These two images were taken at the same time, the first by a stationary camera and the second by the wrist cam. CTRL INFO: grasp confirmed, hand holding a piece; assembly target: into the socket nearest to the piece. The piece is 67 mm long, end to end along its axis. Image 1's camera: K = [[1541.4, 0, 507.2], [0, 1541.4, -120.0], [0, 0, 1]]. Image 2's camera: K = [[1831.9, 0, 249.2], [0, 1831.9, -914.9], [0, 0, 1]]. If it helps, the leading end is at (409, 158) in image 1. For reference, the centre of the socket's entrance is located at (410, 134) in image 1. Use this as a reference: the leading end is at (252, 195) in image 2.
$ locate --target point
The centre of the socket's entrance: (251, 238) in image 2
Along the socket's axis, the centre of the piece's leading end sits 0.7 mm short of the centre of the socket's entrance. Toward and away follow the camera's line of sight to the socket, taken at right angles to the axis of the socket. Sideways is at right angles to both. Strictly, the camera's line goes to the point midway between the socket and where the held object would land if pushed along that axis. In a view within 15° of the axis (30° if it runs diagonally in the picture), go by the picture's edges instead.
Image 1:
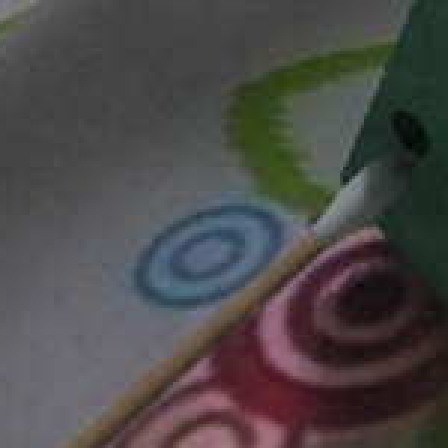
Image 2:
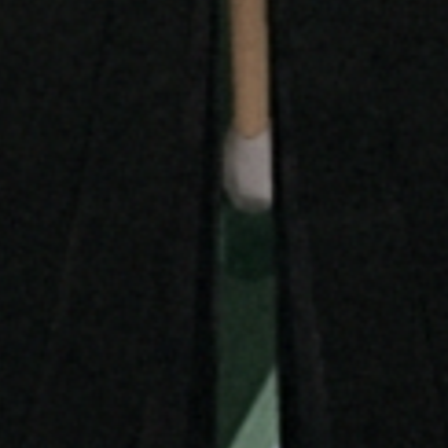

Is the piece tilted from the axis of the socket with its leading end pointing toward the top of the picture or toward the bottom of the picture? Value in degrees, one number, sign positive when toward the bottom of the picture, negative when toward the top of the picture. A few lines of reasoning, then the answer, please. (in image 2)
Leading end at (252, 195)
20 mm back along its center line: (249, 64)
If it were straight, that would be at (256, 107)
The difference has a component of 44.0 px toward the top of the picture
At about 17.47 px/mm, that's 44.0 / 17.47 = 2.5 mm
Its rear end leans asin(2.5 / 20) = 7° that way, so its leading end points toward the bottom of the picture
Final answer: 7
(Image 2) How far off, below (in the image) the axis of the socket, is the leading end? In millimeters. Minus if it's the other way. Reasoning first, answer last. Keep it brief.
Leading end at (252, 195), socket at (251, 238)
Gap along the axis ≈ 0.7 mm
Pushed straight in, it lands at (252, 198)
Its miss has a component of 39.9 px toward the top of the picture
Scale that way ≈ 16.43 px/mm
Offset = 39.9 / 16.43 = 2.4 mm
Final answer: -2.4
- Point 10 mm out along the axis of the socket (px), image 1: (330, 189)
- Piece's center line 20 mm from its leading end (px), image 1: (251, 299)
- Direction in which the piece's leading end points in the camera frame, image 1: [0.66, -0.52, 0.55]
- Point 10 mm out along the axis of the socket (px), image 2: (253, 199)
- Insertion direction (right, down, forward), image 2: [-0.01, 0.70, 0.71]
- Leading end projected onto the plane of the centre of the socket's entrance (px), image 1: (414, 154)
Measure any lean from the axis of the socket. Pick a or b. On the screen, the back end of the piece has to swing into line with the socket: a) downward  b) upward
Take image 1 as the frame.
b
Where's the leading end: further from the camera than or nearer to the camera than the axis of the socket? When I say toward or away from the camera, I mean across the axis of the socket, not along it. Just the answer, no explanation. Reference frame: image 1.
Further
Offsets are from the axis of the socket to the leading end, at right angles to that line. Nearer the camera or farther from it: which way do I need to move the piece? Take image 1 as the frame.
Nearer the camera.
